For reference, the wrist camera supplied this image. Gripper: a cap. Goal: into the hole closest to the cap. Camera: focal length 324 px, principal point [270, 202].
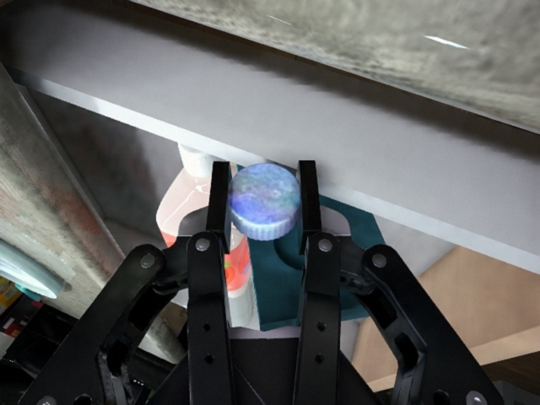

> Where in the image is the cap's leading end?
[264, 208]
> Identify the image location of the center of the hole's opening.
[306, 240]
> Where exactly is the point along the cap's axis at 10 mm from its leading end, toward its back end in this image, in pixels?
[264, 197]
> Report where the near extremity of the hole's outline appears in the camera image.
[306, 271]
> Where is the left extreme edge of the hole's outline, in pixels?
[273, 238]
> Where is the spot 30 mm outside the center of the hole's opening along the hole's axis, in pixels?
[311, 206]
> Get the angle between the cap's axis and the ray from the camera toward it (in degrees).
29°
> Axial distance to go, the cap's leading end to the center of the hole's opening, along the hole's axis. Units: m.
0.0239 m
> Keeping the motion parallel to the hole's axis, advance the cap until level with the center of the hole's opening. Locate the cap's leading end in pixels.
[265, 235]
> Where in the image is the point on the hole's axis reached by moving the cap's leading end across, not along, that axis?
[310, 214]
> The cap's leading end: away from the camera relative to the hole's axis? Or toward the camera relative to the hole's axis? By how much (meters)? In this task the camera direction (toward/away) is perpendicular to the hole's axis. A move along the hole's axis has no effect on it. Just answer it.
Away, 0.0016 m
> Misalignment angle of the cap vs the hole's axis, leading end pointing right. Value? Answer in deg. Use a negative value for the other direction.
-2
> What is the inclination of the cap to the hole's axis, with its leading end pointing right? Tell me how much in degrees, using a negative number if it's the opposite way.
-2
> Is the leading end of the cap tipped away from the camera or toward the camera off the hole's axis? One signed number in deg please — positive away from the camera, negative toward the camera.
7
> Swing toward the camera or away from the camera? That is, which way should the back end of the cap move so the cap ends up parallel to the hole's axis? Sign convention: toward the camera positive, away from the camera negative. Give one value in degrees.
-7
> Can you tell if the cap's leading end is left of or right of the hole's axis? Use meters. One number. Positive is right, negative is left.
-0.0214
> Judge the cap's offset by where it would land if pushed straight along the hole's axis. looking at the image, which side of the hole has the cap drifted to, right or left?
left
